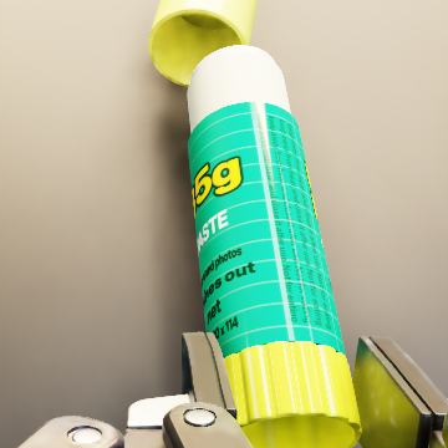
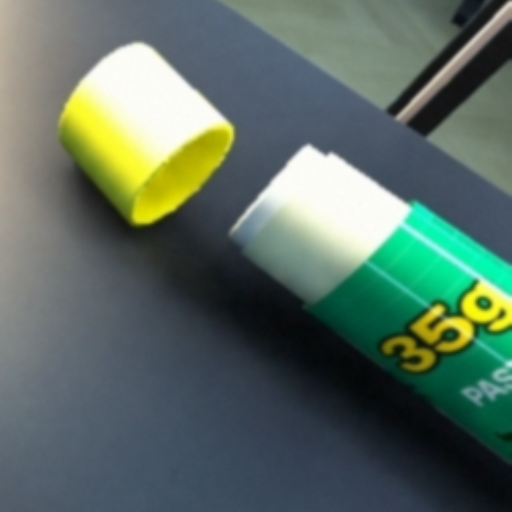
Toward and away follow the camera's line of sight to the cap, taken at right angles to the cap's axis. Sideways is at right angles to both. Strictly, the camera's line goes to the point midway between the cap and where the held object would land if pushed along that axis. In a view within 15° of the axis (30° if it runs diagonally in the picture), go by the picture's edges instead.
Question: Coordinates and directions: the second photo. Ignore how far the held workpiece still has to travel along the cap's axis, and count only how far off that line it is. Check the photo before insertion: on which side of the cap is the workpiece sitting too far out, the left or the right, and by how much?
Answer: The right, 11 mm
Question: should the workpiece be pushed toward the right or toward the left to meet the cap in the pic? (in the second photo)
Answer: toward the left
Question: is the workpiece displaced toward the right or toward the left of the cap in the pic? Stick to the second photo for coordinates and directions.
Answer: toward the right
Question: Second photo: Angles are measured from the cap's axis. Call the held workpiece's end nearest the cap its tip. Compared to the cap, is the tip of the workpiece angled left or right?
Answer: Left.
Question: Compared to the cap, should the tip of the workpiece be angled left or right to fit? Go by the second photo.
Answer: Right.
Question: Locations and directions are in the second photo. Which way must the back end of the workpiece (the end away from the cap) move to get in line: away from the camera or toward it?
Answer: Toward it
